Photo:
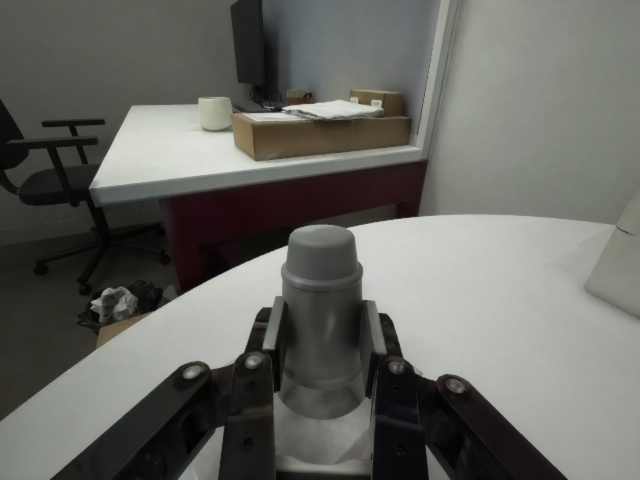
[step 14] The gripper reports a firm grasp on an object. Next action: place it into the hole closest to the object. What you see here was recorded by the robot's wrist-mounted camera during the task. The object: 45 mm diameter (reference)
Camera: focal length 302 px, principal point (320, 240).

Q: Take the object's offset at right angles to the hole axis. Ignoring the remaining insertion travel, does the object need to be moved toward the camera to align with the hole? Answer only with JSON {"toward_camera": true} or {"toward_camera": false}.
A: {"toward_camera": true}
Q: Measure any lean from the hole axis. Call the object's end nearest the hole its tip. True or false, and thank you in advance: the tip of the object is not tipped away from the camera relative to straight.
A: True
